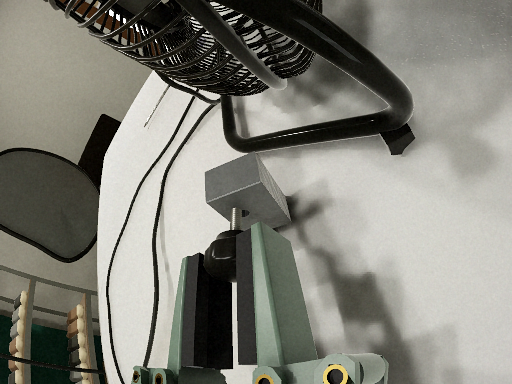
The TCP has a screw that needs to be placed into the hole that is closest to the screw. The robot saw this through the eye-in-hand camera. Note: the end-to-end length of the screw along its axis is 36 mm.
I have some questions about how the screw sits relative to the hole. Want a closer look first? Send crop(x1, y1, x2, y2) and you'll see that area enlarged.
crop(170, 170, 270, 270)
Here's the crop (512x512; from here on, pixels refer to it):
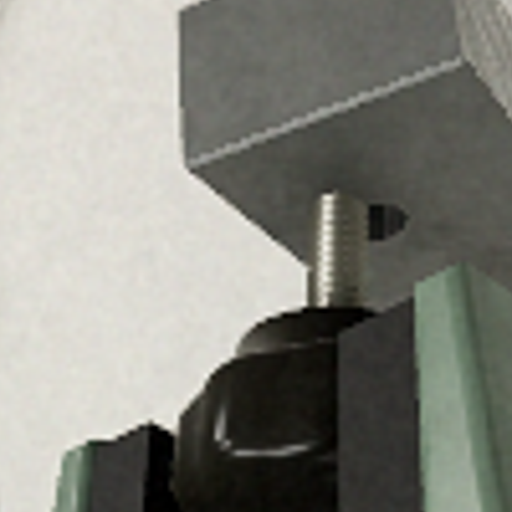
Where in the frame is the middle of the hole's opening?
(371, 224)
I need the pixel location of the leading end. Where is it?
(338, 211)
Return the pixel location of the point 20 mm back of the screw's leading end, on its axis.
(334, 387)
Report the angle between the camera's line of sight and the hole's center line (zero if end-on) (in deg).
60
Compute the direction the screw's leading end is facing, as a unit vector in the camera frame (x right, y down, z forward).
[-0.03, -0.73, 0.68]
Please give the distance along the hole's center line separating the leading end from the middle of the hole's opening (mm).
2
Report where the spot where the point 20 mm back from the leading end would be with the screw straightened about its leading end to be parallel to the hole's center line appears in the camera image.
(361, 400)
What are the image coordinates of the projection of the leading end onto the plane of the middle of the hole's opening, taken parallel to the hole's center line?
(336, 197)
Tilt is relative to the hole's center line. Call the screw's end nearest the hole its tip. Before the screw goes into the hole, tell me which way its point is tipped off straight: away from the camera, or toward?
Away
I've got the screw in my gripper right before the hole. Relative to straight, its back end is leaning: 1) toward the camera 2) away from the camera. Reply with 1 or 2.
1
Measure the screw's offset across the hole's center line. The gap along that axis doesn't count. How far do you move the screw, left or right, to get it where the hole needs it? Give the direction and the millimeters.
3 mm right
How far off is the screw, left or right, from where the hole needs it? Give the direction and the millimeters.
3 mm left
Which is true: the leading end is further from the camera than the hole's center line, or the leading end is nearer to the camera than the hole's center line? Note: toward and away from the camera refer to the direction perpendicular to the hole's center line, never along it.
nearer
